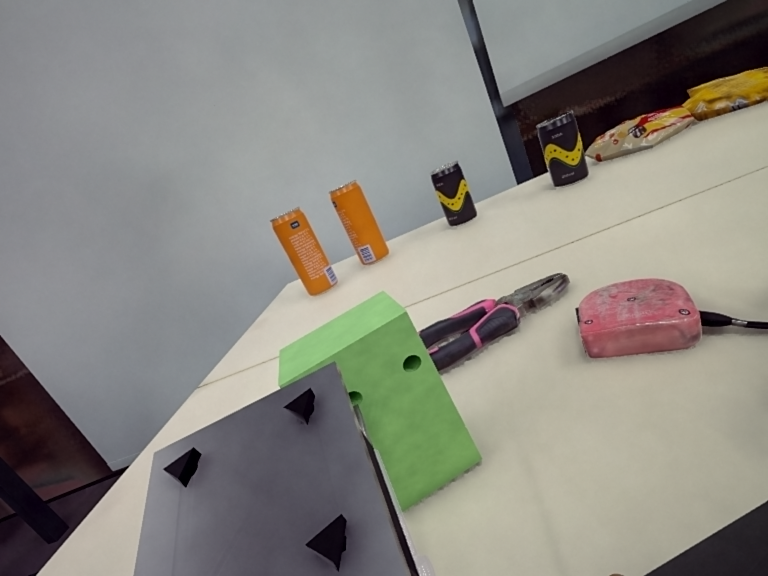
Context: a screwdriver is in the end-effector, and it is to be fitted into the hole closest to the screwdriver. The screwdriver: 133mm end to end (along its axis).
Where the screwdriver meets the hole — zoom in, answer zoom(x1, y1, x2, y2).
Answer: zoom(300, 350, 400, 450)
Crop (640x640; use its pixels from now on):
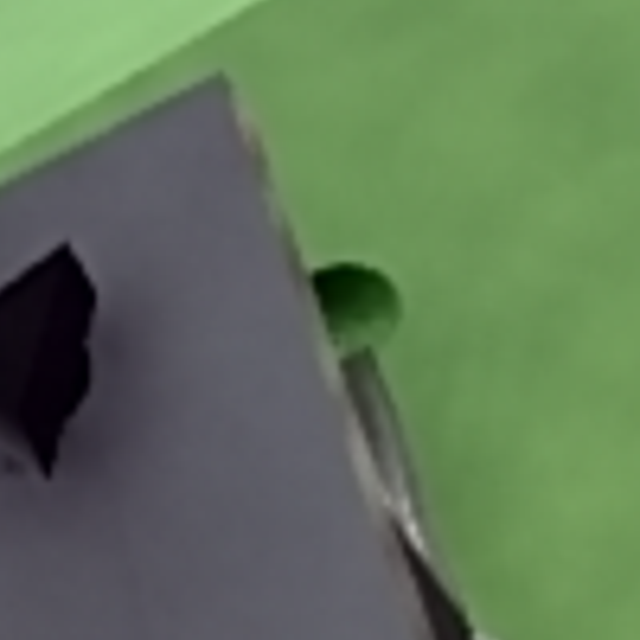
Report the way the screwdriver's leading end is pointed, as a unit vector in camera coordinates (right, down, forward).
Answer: [-0.34, -0.53, 0.78]
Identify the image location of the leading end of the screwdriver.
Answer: (348, 357)
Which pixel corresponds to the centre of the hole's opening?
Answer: (337, 320)
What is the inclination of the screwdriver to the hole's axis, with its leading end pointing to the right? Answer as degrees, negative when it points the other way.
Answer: 0
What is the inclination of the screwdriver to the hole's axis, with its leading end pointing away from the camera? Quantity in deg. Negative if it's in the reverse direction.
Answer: -22
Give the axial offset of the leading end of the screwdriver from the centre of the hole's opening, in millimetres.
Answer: 4.8 mm
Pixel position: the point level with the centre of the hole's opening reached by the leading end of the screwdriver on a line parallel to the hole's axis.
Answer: (336, 321)
